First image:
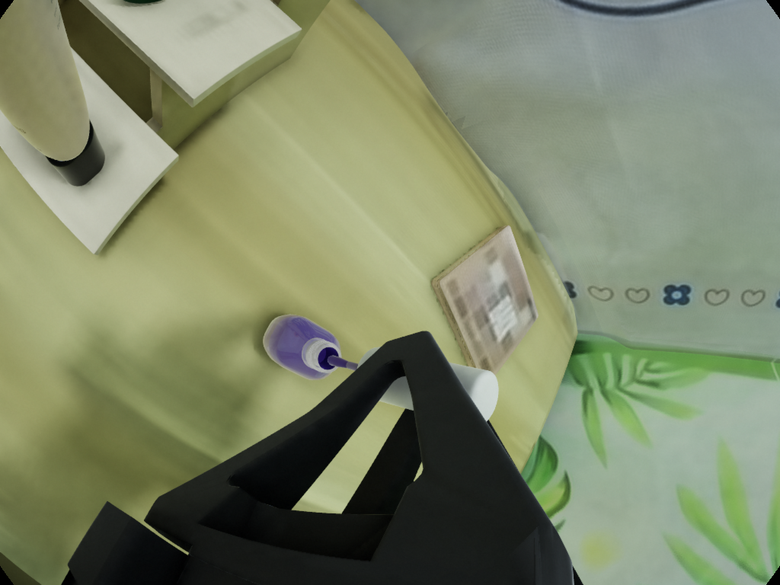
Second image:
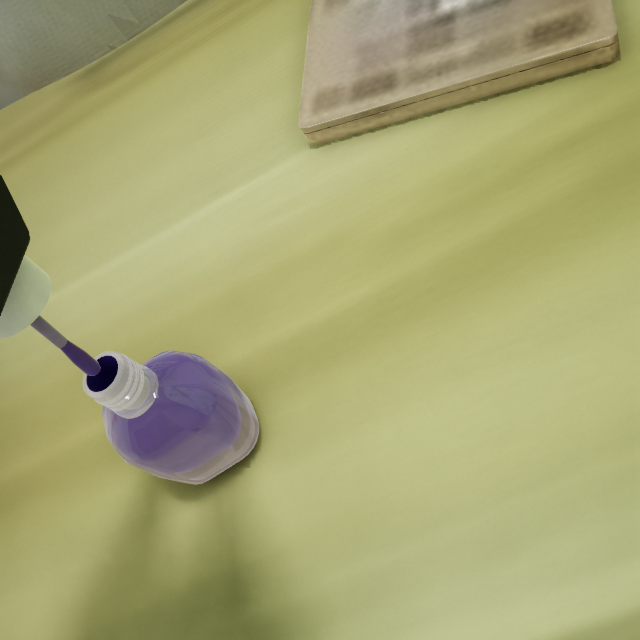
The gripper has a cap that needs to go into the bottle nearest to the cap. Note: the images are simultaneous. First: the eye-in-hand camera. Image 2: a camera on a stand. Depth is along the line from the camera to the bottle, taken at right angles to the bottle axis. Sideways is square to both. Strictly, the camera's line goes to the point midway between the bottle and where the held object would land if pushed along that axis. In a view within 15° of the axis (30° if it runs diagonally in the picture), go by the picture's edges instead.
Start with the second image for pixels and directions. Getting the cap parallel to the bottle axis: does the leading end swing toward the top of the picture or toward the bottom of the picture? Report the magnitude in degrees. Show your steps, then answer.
Leading end at (95, 370)
20 mm back along its center line: (40, 324)
If it were straight, that would be at (32, 335)
The difference has a component of 13.2 px toward the top of the picture
At about 4.84 px/mm, that's 13.2 / 4.84 = 2.7 mm
Its back end leans asin(2.7 / 20) = 8° that way, so its leading end points toward the bottom of the picture
Answer: up, 8 degrees

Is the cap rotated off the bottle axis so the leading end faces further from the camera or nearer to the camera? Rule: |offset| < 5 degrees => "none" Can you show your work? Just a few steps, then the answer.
Leading end at (95, 370)
20 mm back along its center line: (40, 324)
If it were straight, that would be at (32, 335)
The difference has a component of 0.0 px nearer to the camera
At about 2.97 px/mm, that's 0.0 / 2.97 = 0.0 mm
Its back end leans asin(0.0 / 20) = 0° that way
Answer: none
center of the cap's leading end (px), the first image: (330, 359)
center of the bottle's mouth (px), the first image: (328, 358)
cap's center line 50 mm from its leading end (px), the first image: (428, 386)
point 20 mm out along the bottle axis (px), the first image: (352, 368)
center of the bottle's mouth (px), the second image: (101, 373)
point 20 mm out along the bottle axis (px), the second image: (40, 338)
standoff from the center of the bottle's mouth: 2.1 mm
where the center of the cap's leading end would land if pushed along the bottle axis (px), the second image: (101, 374)
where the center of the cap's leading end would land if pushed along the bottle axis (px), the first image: (328, 358)

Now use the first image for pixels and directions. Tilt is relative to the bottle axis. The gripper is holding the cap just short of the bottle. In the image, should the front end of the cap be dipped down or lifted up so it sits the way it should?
up

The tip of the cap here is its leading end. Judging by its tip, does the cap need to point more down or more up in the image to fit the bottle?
up
